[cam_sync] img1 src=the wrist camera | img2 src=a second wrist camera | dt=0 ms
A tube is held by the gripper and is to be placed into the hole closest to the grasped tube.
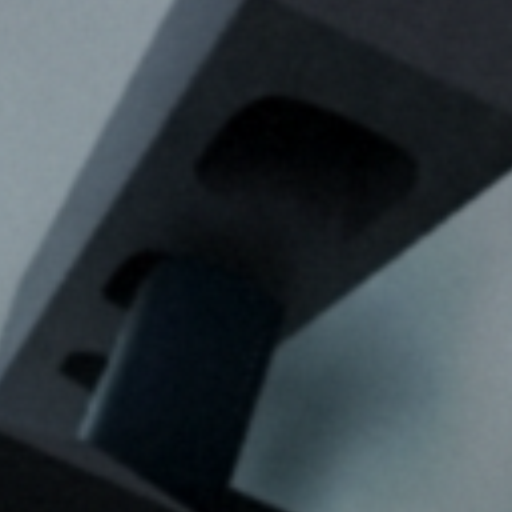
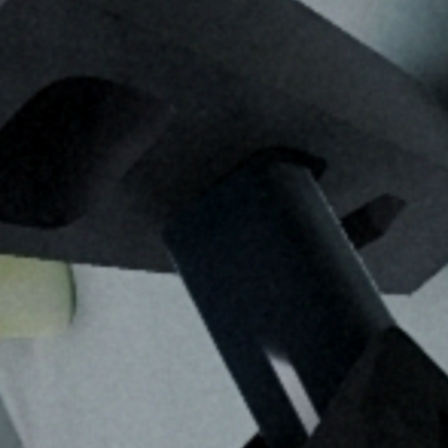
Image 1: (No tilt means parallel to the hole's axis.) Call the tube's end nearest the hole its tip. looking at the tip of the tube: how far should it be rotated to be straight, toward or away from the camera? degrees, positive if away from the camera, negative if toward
+2.9°

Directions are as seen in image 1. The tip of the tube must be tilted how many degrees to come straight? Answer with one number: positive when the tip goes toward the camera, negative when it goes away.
-2.9°

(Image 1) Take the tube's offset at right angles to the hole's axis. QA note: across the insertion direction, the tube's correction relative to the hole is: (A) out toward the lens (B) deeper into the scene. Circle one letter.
B

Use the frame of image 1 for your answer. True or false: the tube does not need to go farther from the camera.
False

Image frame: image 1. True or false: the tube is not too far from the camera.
True

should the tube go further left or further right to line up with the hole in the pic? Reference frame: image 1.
further left

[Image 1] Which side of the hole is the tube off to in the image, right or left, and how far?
Right, 4.6 mm

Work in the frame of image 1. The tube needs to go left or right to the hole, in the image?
Left

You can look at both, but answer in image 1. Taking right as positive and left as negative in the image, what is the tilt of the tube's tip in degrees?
6.9°

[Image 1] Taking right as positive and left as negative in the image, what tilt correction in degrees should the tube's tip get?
-6.9°
